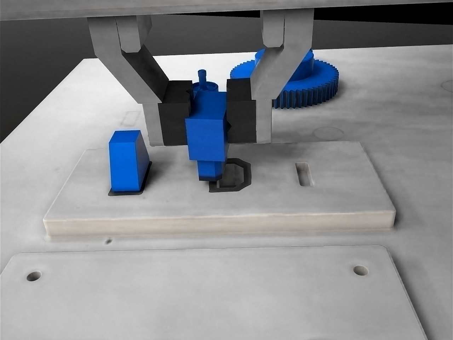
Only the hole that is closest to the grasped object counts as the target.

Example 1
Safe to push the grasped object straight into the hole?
No. Swing the grasped object's rear end 4° away from the camera, pivoting on its leading end. Shift the grasped object 5.9 mm right. Then push it straight in.

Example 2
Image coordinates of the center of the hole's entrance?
(230, 174)

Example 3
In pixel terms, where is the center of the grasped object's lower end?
(214, 168)

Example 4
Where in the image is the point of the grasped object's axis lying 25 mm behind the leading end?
(209, 107)

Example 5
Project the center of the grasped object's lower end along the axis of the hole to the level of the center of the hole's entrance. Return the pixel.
(214, 175)

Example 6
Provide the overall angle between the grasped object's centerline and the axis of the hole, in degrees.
4°
